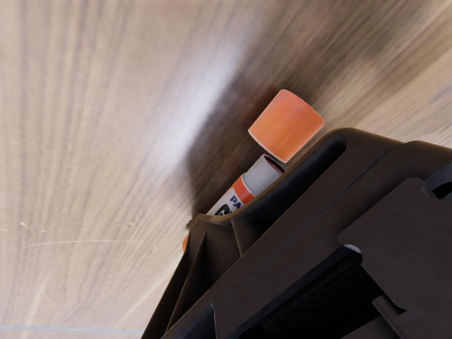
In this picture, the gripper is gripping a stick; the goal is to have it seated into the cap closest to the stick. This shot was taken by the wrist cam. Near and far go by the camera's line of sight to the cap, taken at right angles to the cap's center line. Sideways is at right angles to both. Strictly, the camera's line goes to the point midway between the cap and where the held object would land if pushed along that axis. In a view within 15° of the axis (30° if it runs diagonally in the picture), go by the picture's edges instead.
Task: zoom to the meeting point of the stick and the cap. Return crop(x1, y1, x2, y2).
crop(200, 100, 320, 220)
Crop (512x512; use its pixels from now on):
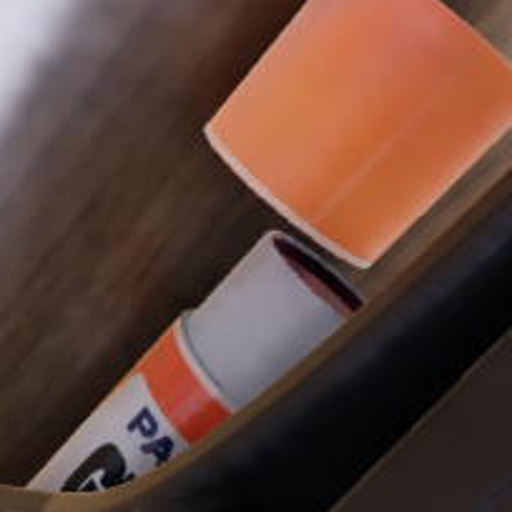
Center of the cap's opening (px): (286,195)
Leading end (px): (333,286)
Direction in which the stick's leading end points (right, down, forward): [0.59, -0.71, -0.40]
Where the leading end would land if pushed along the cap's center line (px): (366,252)
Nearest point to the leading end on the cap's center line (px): (252,233)
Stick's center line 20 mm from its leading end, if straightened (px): (239,378)
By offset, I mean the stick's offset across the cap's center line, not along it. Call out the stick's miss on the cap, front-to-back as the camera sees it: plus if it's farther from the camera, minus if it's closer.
+9.5 mm
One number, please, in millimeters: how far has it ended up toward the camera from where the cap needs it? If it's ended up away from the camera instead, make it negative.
-9.5 mm
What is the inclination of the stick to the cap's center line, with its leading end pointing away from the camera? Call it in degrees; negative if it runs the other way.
0
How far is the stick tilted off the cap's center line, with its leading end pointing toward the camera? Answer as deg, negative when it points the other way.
0
